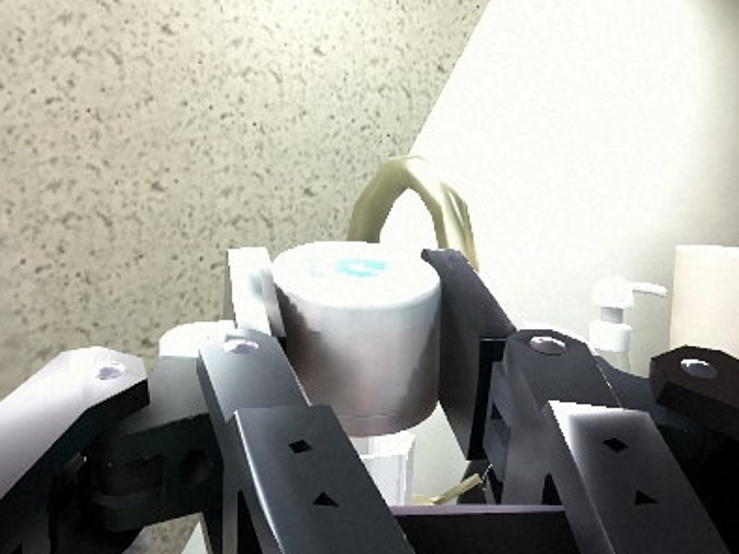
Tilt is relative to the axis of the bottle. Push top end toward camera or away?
away
